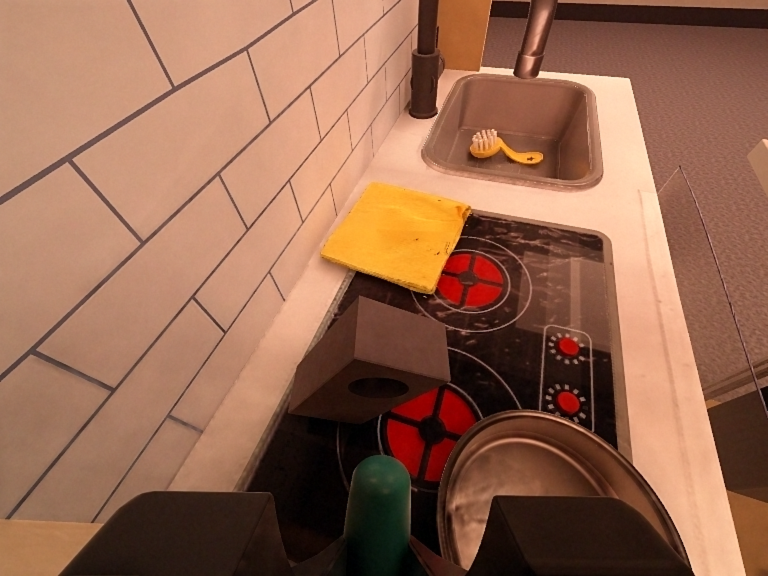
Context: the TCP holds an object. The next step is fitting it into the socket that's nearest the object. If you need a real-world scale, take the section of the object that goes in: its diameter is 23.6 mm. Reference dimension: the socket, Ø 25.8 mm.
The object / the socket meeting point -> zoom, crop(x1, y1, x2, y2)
crop(250, 256, 570, 576)
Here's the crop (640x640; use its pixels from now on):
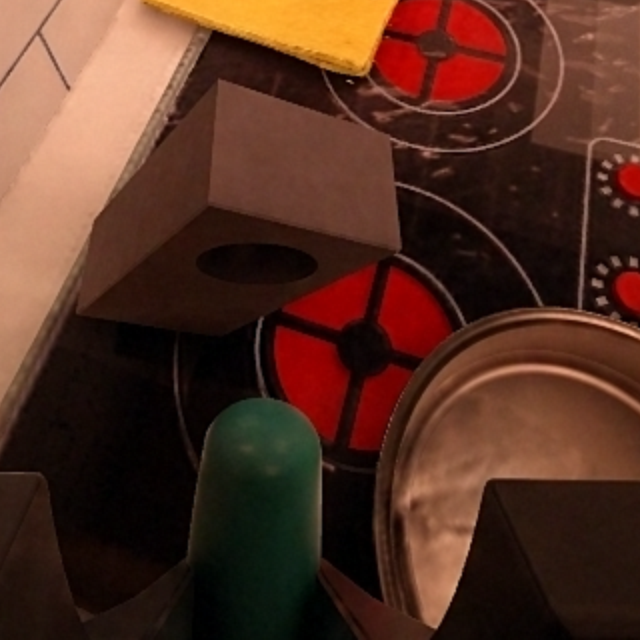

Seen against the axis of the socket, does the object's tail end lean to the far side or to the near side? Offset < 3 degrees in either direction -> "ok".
far side

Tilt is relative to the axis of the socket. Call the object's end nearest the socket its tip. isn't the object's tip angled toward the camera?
yes

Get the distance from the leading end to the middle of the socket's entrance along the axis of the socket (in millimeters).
26

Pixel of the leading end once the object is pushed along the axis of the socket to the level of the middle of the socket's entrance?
[267, 273]

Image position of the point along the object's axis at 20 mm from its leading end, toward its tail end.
[259, 513]

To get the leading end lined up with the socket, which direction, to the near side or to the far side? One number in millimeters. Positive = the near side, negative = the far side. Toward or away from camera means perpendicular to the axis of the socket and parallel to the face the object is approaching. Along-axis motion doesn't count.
5

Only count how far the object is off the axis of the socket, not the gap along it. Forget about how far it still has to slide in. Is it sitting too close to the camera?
No

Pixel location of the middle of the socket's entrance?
[256, 265]

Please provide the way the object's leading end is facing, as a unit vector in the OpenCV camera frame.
[0.04, -1.00, 0.06]

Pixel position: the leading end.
[264, 406]
